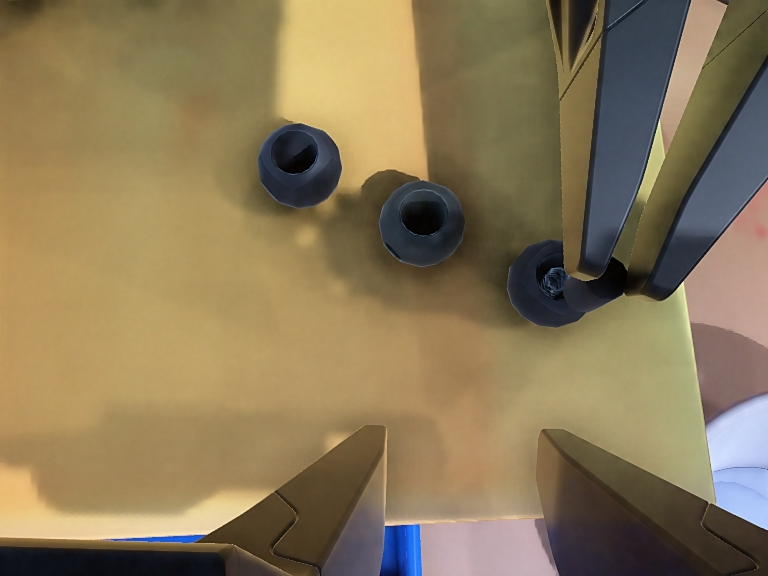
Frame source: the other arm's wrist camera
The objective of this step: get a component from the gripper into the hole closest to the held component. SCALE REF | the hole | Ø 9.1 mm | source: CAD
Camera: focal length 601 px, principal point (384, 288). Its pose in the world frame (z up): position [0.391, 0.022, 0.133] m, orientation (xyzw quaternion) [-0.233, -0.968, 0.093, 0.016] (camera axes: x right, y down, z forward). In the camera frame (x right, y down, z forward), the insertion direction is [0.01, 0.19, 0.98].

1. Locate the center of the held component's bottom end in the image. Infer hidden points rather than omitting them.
(582, 292)
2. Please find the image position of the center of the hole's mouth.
(561, 276)
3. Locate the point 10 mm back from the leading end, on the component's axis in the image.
(601, 280)
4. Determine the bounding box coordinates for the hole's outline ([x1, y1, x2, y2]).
[537, 253, 585, 299]
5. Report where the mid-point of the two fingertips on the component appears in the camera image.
(614, 289)
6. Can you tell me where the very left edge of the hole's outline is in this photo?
(537, 276)
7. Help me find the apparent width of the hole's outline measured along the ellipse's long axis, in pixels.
48 px
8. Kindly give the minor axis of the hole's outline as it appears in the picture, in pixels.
45 px
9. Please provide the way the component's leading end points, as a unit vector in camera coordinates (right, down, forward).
[0.00, 0.22, 0.98]
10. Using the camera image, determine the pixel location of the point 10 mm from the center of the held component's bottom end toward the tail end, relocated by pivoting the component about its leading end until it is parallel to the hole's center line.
(600, 282)
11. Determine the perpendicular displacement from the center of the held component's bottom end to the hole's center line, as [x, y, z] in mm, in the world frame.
[1.1, -4.7, 0.0]
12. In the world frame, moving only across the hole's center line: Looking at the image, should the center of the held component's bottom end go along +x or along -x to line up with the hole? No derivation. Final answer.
+x
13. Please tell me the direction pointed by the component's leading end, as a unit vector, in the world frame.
[0.03, 0.02, -1.00]
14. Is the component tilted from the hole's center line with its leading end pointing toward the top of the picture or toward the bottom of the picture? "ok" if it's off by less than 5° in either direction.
ok
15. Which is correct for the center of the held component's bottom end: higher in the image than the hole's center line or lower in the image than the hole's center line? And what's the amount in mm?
Lower, 4 mm
